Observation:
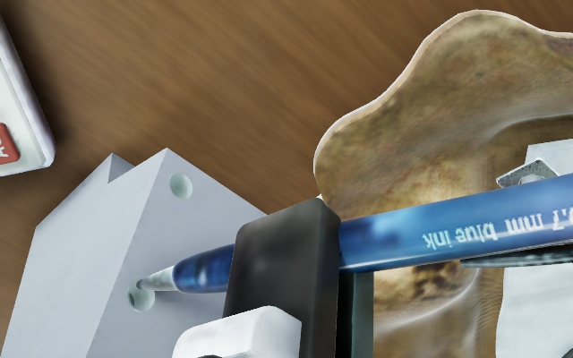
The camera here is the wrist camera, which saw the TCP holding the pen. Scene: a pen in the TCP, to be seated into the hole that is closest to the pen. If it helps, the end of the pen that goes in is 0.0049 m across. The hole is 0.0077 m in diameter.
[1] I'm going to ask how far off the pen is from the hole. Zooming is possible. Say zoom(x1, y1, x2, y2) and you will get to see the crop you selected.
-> zoom(90, 218, 230, 358)
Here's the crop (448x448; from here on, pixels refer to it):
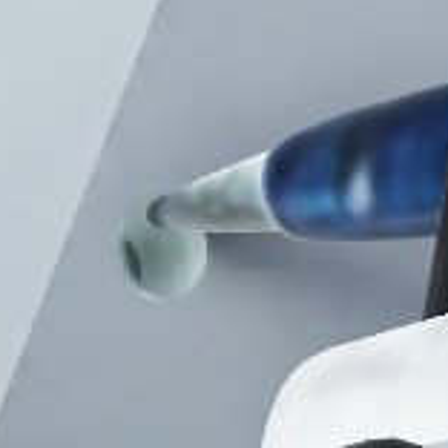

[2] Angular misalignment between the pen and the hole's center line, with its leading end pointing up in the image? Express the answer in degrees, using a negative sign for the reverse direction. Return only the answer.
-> 7

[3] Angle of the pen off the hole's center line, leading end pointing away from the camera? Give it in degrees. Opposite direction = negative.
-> -6

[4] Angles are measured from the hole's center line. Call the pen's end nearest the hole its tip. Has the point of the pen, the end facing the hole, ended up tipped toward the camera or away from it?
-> Toward the camera
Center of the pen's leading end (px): (150, 215)
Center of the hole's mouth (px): (164, 248)
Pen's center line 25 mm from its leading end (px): (374, 176)
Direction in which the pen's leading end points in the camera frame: [-0.78, 0.21, 0.60]
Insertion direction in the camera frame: [-0.67, 0.31, 0.67]
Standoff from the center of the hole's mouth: 0.4 mm
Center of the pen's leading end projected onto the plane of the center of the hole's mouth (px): (148, 216)
